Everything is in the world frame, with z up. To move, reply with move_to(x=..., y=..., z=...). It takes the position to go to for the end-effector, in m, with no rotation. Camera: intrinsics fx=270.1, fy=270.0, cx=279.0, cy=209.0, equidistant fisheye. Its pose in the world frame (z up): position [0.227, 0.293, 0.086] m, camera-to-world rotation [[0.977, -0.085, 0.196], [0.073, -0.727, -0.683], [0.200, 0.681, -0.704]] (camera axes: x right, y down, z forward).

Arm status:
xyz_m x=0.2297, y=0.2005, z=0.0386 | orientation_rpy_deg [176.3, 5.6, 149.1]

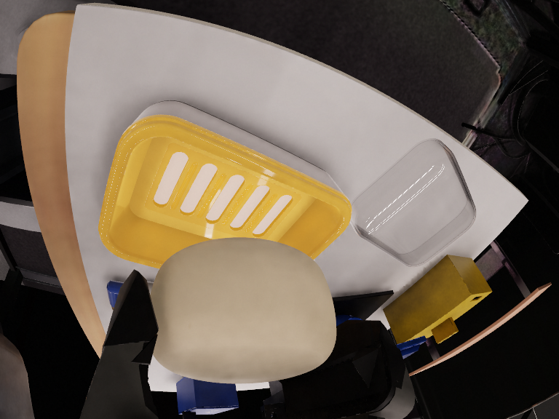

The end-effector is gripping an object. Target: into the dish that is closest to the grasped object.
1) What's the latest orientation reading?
[176.3, 5.6, 149.1]
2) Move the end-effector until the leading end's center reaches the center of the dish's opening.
move_to(x=0.2263, y=0.1876, z=-0.0020)
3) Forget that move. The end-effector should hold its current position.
move_to(x=0.2297, y=0.2005, z=0.0386)
